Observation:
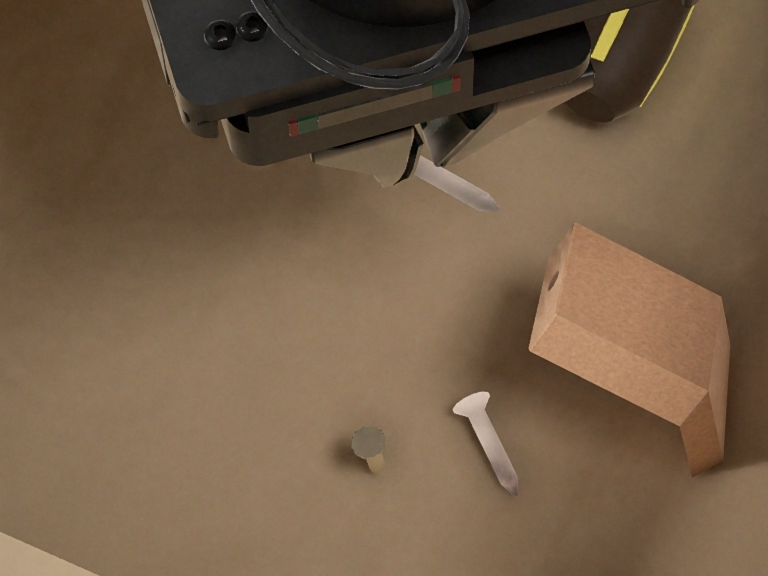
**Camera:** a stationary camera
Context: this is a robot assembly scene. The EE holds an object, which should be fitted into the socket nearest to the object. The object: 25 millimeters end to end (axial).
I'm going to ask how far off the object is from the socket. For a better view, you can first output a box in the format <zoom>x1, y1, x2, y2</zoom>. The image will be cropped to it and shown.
<zoom>350, 60, 650, 360</zoom>
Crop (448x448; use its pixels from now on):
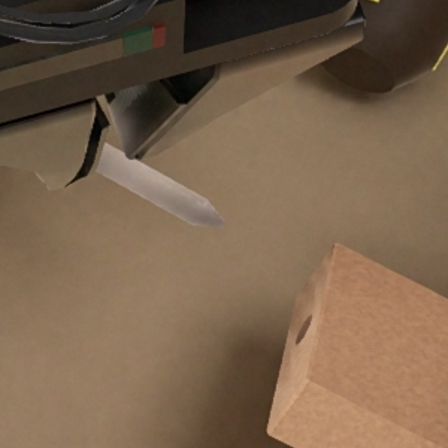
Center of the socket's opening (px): [304, 329]
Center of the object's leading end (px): [224, 226]
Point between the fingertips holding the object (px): [82, 125]
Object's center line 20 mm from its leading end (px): [105, 159]
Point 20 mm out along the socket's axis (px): [184, 269]
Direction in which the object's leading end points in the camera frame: [0.87, 0.49, -0.08]
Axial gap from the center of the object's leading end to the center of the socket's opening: 18.4 mm
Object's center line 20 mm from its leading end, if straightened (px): [103, 164]
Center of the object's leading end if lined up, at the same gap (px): [194, 274]
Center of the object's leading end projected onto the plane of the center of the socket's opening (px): [335, 282]

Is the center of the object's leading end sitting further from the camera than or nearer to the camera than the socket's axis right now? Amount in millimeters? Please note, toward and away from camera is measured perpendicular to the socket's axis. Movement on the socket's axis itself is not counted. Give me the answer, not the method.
Nearer, 4.3 mm

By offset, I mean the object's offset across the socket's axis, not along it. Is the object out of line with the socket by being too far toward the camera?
Yes

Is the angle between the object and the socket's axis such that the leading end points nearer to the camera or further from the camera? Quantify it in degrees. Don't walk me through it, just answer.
Nearer, 13.5°

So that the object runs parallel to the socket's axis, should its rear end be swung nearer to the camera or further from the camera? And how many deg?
Nearer, 13.5°

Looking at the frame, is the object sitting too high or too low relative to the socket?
Too high

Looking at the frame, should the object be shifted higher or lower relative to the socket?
Lower
